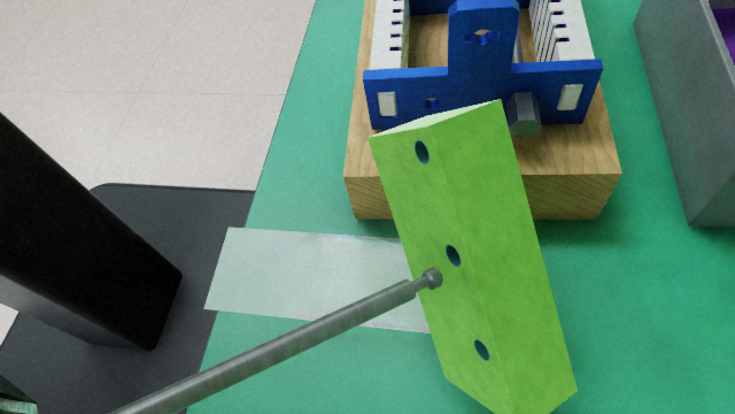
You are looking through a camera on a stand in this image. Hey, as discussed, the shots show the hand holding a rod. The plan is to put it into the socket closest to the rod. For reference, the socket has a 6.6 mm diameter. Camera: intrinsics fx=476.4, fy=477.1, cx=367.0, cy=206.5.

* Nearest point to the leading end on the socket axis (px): [433, 265]
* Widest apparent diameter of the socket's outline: 22 px
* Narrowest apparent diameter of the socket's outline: 10 px
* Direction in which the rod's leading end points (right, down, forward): [0.85, -0.30, 0.43]
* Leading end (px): [438, 275]
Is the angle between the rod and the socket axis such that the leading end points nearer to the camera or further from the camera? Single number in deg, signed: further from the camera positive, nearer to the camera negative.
5
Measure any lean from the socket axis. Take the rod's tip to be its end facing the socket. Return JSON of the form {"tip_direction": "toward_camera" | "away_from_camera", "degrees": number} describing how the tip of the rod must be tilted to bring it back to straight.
{"tip_direction": "toward_camera", "degrees": 5}
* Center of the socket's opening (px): [453, 255]
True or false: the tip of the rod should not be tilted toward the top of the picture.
False
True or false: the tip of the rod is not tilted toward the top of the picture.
True
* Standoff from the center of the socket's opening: 7.1 mm
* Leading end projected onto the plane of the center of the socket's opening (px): [457, 265]
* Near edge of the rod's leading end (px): [442, 273]
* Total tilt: 6 deg
